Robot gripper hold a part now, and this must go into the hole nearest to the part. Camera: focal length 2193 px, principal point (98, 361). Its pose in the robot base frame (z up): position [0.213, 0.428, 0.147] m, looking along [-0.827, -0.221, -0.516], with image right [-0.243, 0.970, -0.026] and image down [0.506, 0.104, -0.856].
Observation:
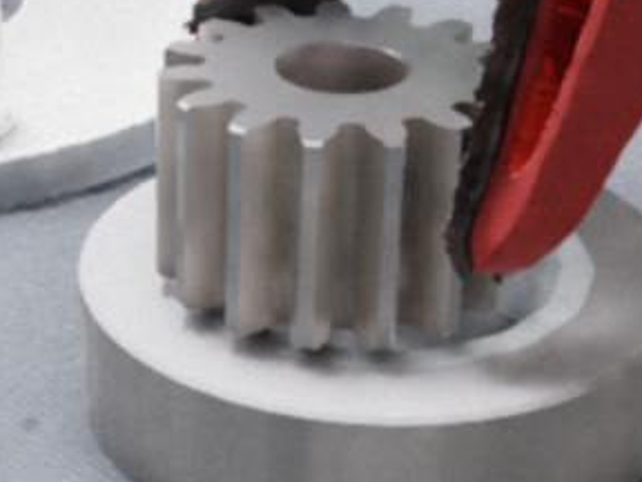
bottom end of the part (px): (333, 265)
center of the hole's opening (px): (377, 258)
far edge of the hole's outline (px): (379, 178)
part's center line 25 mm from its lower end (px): (342, 71)
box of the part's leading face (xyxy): [157, 189, 512, 352]
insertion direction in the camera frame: [0.03, 0.86, 0.52]
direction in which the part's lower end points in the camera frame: [0.01, 0.86, 0.51]
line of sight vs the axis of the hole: 62°
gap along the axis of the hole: 1.8 mm
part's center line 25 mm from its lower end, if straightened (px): (339, 72)
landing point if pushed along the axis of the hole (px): (332, 277)
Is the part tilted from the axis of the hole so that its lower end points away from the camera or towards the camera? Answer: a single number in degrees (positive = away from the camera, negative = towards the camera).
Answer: -1
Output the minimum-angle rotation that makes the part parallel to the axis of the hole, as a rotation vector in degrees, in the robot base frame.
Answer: [1, 1, 0]
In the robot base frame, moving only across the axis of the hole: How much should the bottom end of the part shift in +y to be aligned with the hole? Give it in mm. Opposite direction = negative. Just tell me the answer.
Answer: 4.7
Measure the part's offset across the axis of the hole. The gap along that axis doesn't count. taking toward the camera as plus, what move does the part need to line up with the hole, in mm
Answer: -5.2 mm
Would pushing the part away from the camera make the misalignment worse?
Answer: No
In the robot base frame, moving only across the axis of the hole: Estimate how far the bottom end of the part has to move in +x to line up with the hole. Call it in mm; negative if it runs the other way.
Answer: -5.8
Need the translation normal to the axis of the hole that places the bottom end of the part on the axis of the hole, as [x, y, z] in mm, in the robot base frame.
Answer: [-5.8, 4.7, 0.0]
